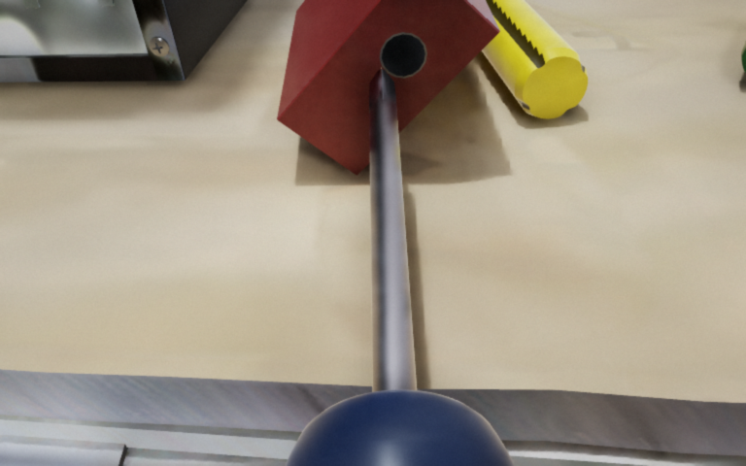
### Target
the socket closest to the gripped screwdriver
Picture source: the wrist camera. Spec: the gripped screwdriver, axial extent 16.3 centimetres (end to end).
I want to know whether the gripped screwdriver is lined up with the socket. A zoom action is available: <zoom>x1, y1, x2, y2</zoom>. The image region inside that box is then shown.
<zoom>310, 0, 480, 170</zoom>
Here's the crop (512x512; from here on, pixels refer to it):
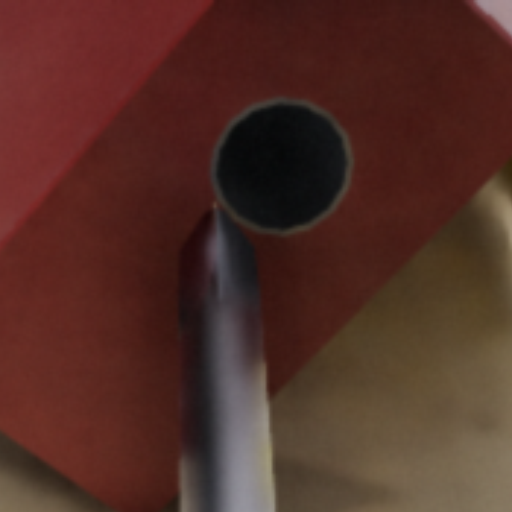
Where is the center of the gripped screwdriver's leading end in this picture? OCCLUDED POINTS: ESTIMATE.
[215, 210]
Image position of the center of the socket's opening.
[282, 168]
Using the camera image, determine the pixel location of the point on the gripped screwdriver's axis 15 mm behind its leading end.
[220, 346]
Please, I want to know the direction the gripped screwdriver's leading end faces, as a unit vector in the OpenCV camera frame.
[-0.01, -0.68, 0.74]
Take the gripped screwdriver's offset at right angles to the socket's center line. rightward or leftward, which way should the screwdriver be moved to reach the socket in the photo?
rightward
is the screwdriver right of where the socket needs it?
no
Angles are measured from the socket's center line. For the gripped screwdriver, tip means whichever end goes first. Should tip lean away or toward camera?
away
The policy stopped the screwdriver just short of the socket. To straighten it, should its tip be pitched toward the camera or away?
Its tip should be pitched away from the camera.
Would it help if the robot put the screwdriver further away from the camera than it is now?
No
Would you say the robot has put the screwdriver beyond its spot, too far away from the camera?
Yes
